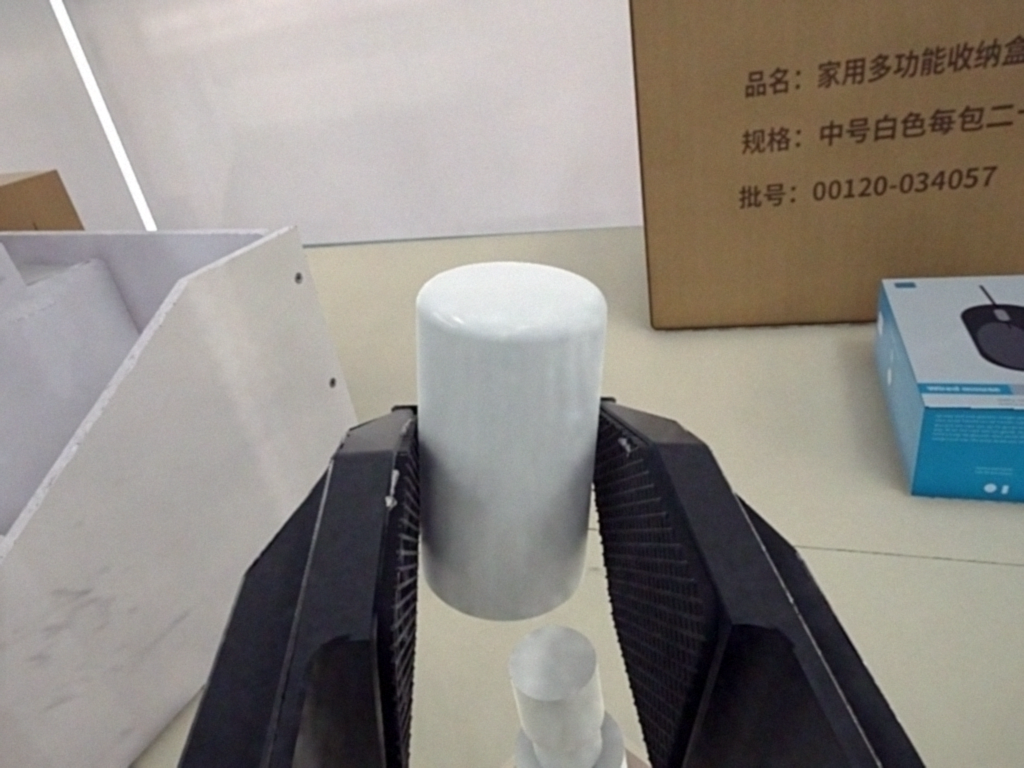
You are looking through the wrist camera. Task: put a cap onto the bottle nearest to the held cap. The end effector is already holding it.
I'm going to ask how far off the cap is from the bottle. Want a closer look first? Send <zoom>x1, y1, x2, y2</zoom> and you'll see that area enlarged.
<zoom>270, 198, 840, 768</zoom>
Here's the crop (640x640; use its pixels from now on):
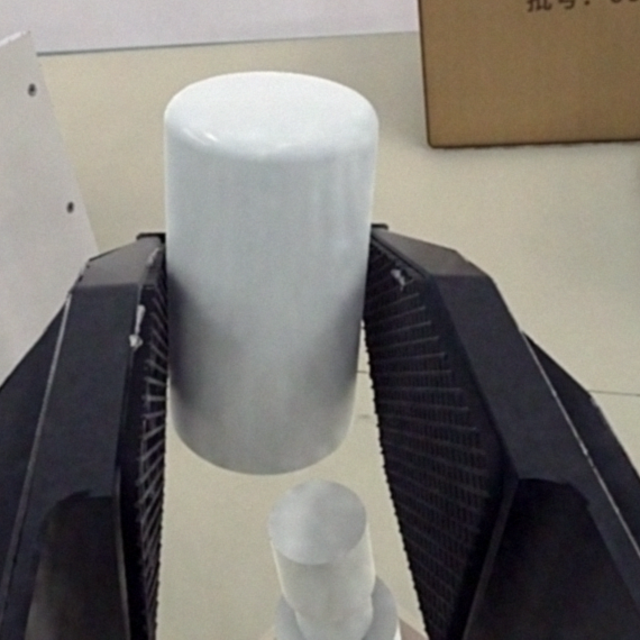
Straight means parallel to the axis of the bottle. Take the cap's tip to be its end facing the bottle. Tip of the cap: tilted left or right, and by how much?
Left by 11°
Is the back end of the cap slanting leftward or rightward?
It slants rightward.
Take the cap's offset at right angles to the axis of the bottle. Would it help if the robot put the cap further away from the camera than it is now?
No
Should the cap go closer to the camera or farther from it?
Closer
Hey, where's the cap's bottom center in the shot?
(261, 407)
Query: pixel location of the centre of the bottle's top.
(316, 516)
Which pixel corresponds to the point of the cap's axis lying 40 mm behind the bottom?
(271, 122)
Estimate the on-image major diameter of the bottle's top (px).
100 px
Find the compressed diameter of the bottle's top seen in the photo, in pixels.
82 px
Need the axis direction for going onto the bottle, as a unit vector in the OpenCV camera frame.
[0.16, 0.86, 0.49]
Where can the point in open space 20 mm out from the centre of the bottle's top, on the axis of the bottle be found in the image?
(296, 414)
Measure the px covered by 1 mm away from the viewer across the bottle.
5.8
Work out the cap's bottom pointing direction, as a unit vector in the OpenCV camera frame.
[-0.03, 0.89, 0.46]
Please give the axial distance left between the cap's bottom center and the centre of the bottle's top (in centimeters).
2.16 cm
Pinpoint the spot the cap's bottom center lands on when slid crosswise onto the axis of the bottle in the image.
(294, 405)
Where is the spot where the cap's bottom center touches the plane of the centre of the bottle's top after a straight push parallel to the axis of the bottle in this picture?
(286, 517)
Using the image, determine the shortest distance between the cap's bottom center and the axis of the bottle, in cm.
0.44 cm
